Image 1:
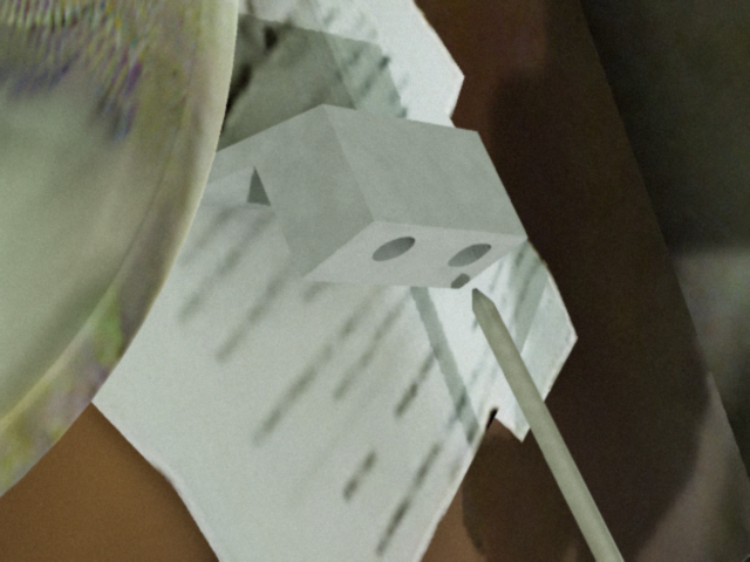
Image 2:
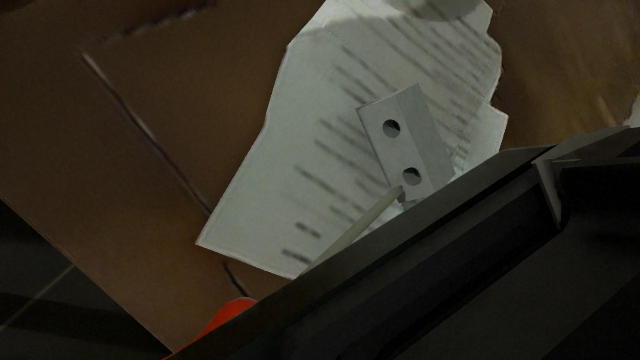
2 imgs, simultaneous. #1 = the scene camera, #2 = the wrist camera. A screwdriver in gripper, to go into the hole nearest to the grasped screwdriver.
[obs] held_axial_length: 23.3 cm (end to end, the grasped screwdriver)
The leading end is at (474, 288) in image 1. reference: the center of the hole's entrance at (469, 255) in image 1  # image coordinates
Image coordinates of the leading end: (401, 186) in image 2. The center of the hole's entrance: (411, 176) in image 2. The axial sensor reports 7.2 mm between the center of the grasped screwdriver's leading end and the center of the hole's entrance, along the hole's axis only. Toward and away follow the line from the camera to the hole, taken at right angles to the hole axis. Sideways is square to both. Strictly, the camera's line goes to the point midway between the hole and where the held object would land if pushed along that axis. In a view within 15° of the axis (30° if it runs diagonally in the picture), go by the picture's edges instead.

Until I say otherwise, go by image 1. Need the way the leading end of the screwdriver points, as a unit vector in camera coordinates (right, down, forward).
[-0.40, -0.84, 0.37]
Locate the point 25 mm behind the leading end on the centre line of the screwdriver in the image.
(517, 376)
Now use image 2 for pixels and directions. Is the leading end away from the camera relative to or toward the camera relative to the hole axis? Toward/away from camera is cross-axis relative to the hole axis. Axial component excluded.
away
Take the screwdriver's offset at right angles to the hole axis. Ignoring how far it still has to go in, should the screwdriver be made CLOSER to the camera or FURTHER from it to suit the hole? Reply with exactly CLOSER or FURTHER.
CLOSER
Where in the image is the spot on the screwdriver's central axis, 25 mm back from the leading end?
(382, 205)
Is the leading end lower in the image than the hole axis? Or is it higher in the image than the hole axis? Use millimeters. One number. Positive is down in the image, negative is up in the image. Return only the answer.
0.1
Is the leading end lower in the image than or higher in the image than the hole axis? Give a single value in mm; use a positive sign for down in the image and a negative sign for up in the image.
0.1
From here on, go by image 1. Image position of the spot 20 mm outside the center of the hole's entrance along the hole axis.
(502, 325)
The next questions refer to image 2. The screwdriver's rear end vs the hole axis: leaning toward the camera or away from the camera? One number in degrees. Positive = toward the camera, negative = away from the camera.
1
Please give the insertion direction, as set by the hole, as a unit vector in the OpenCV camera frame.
[0.56, -0.38, 0.74]
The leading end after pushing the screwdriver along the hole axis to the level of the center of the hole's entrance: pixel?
(407, 181)
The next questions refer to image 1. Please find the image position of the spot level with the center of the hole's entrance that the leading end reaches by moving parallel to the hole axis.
(462, 264)
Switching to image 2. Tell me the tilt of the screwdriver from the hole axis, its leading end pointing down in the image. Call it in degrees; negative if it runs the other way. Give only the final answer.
-1
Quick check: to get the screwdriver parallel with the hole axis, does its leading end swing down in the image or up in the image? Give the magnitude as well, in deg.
down, 1°
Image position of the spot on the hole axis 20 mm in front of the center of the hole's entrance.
(396, 190)
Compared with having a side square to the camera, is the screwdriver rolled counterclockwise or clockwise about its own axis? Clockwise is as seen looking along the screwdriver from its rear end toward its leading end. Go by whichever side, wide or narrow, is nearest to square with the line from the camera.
clockwise
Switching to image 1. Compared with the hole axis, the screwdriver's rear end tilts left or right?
right
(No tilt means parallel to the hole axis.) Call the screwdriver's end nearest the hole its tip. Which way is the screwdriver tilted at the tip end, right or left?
Left
